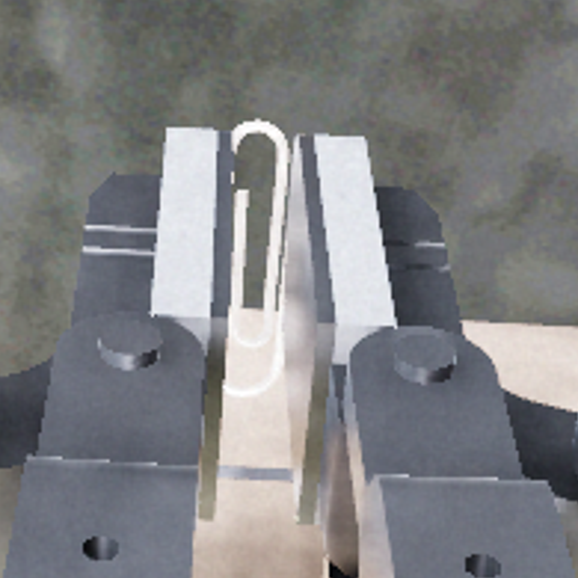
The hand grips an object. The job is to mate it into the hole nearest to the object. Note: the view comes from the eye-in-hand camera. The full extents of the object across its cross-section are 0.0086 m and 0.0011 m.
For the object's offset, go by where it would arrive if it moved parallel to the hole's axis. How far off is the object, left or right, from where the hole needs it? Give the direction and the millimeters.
2 mm left
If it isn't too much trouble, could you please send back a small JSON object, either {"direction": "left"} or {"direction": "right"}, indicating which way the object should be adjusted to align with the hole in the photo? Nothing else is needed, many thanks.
{"direction": "right"}
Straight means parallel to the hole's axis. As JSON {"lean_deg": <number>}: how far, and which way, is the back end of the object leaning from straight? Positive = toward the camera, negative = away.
{"lean_deg": -11.6}
